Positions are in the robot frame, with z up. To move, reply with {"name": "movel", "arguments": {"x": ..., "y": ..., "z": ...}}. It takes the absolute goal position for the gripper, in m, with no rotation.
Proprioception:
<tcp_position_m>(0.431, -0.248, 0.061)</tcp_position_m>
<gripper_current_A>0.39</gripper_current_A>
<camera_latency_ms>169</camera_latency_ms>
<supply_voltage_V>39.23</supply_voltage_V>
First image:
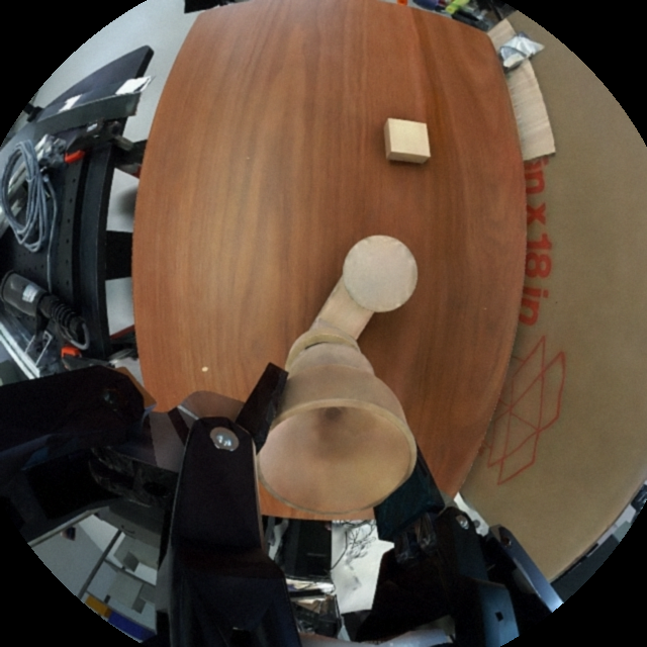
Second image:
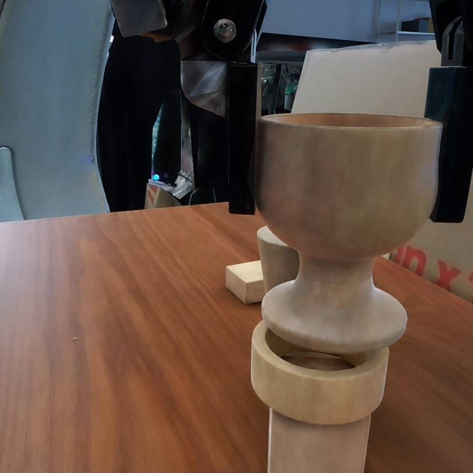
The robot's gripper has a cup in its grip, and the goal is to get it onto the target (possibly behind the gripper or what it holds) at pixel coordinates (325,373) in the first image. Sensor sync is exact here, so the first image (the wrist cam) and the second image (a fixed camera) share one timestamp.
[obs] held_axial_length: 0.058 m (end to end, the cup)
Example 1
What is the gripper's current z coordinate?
0.061 m
